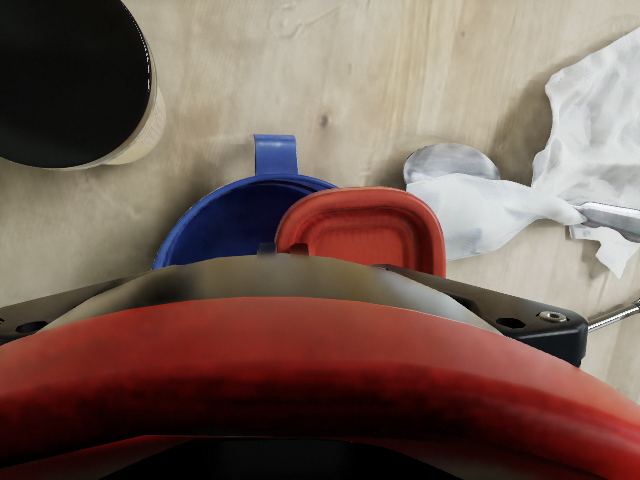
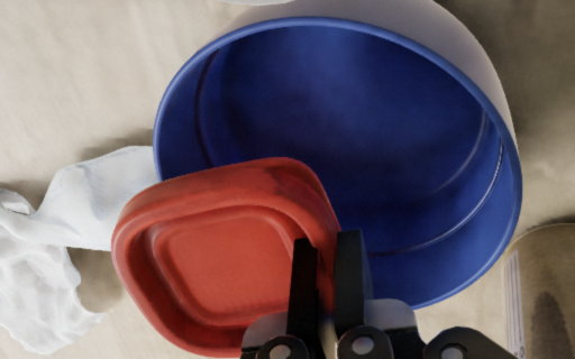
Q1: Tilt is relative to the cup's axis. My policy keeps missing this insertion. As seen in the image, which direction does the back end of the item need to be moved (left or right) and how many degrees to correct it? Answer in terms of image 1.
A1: Right, 11 degrees

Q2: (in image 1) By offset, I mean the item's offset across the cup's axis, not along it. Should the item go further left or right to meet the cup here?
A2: left

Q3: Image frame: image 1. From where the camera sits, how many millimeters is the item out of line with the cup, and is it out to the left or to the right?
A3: 27.5 mm, to the right

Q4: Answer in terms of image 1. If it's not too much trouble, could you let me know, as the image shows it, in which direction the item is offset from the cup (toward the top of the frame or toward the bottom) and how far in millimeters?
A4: Toward the top of the frame, 12.9 mm

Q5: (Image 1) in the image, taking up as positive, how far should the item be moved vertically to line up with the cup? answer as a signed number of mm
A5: -12.9 mm
